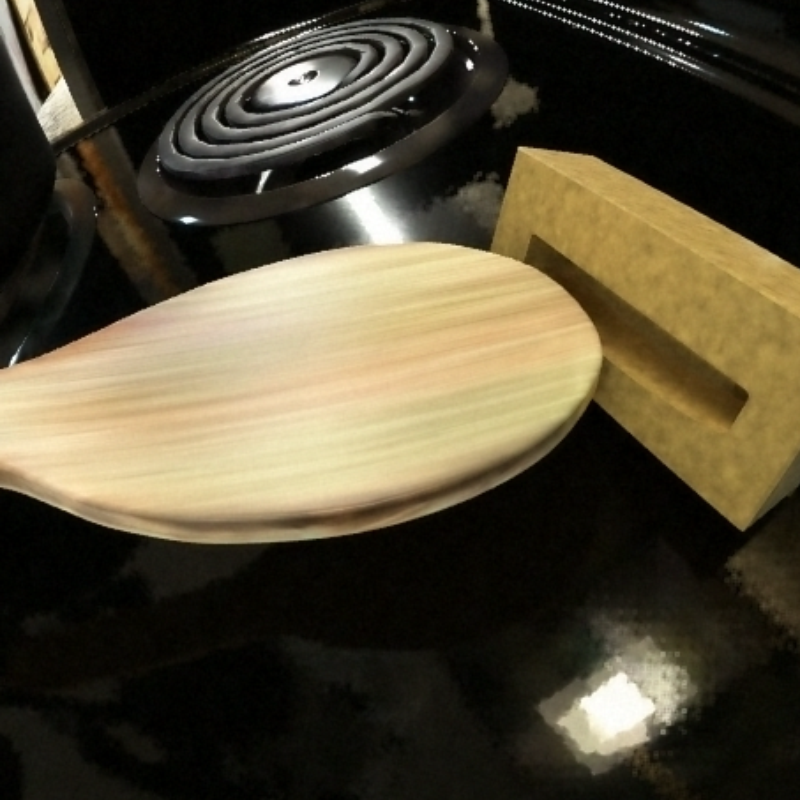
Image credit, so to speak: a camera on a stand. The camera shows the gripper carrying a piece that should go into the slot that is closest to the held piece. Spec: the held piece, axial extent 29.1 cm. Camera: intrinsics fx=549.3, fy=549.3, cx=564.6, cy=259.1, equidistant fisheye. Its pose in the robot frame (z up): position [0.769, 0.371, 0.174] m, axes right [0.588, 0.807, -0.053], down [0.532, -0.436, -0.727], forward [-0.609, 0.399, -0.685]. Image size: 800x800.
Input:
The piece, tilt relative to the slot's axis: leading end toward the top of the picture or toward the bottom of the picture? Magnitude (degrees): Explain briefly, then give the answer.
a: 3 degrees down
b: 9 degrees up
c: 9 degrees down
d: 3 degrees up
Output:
Leading end at (579, 313)
50 mm back along its center line: (270, 372)
If it were straight, that would be at (270, 352)
The difference has a component of 19.5 px toward the bottom of the picture
At about 7.61 px/mm, that's 19.5 / 7.61 = 2.6 mm
Its back end leans asin(2.6 / 50) = 3° that way, so its leading end points toward the top of the picture
=> d
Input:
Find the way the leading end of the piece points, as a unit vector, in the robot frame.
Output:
[0.20, 0.95, -0.22]
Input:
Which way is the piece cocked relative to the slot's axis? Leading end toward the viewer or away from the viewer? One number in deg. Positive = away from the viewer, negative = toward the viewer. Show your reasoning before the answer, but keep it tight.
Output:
If it were straight, the piece would be seen about 46° from end-on
It's seen about 66° from end-on
Its back end leans 66 - 46 = 20° away from the viewer, so its leading end points toward the viewer
=> -20
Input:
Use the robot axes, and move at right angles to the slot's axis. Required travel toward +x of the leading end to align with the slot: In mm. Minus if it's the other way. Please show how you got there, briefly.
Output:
Move toward the bottom of the picture ≈ 3.5 mm, along [0.69, -0.35, -0.64]
Move away from the viewer ≈ -4.2 mm, along [-0.73, -0.33, -0.60]
x: 3.5 × 0.69 + -4.2 × -0.73 = 5.5 mm
=> 5.5
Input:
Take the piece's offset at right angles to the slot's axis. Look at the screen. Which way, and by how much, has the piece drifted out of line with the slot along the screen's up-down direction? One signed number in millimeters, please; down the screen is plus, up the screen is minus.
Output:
-3.5 mm
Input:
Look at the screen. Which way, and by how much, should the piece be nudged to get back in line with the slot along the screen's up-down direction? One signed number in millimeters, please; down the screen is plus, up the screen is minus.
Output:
+3.5 mm
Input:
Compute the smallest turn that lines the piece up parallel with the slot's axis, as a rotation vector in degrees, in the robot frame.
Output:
[-15, 6, 11]
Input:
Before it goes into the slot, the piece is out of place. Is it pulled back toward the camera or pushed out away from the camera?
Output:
Pushed out
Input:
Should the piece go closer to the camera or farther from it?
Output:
Closer
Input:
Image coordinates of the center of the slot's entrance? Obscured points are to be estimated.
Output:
(614, 329)
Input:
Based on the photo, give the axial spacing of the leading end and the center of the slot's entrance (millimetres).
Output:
3.4 mm
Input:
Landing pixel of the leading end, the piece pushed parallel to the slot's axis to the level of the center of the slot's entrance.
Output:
(593, 311)
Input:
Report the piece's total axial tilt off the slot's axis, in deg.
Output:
20 degrees
